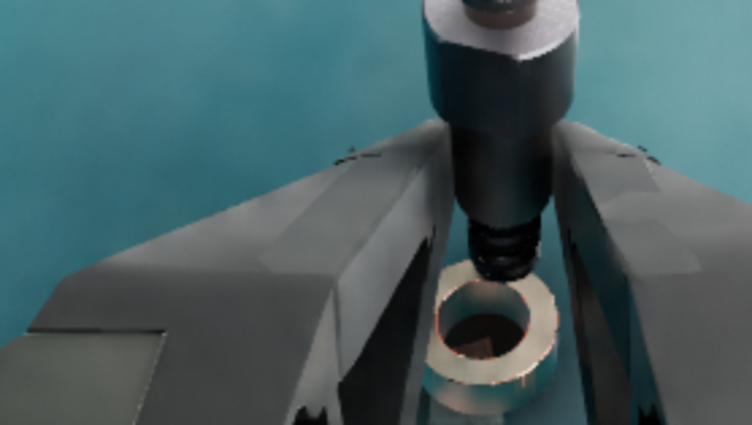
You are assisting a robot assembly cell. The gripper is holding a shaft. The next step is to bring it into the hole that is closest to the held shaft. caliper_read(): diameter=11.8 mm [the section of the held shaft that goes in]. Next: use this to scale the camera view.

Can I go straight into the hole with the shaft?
No. Shift the shaft 4.3 mm left and 7.9 mm towards the camera. Then guide it straight in.
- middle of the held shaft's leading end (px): [505, 259]
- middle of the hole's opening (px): [483, 319]
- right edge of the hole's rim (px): [529, 315]
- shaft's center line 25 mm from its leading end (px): [503, 161]
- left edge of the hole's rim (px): [436, 322]
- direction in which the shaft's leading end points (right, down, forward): [-0.03, 0.62, 0.78]

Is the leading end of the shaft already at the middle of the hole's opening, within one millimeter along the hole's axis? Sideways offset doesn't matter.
no
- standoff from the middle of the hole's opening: 5.5 mm
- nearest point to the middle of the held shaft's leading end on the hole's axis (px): [481, 300]
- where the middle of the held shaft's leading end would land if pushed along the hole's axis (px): [506, 278]
